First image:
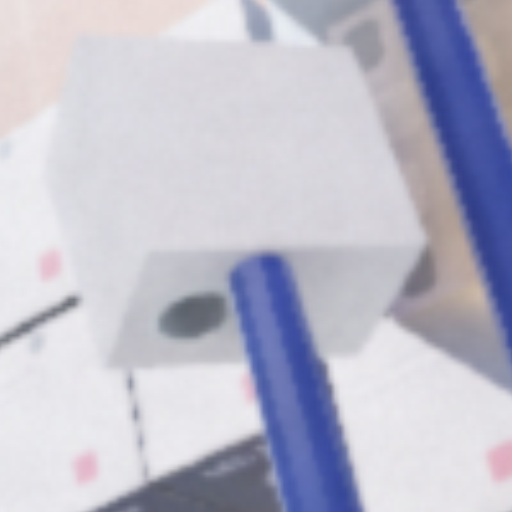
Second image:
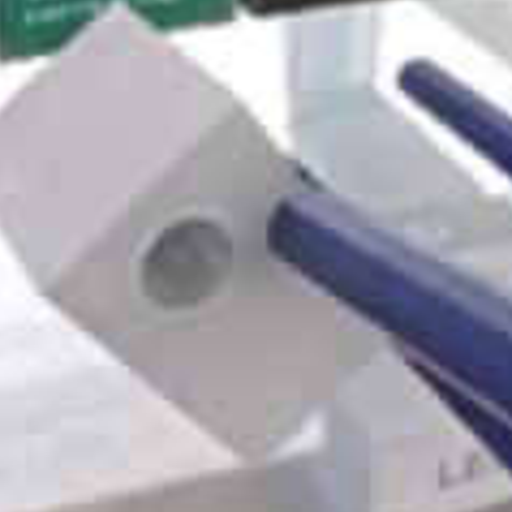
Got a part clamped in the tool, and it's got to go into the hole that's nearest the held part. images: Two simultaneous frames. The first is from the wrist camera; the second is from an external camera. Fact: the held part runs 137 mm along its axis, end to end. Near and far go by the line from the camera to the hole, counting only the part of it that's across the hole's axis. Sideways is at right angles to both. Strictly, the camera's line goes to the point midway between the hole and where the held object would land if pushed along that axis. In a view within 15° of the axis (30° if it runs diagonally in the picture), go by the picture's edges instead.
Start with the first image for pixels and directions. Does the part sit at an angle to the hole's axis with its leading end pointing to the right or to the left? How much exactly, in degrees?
Right, 3 deg

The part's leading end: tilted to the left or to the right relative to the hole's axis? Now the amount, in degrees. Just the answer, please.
Right, 3 deg

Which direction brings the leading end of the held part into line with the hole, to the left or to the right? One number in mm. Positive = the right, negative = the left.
-9

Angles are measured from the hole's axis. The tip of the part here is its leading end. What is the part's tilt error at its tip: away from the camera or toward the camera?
The tip is off by 8° away from the camera.

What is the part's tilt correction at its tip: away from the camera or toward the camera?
The tip needs 8° toward the camera.

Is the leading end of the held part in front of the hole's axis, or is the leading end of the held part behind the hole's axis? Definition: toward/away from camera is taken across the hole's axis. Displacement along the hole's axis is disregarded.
In front
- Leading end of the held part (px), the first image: (259, 277)
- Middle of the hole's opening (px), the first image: (194, 316)
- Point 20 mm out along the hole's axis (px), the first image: (240, 455)
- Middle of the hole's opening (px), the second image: (188, 264)
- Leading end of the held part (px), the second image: (303, 227)
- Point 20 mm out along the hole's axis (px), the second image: (294, 382)
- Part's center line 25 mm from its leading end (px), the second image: (466, 327)
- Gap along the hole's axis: 2 mm
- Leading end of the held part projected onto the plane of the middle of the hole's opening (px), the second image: (293, 218)
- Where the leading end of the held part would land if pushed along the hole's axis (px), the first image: (255, 264)
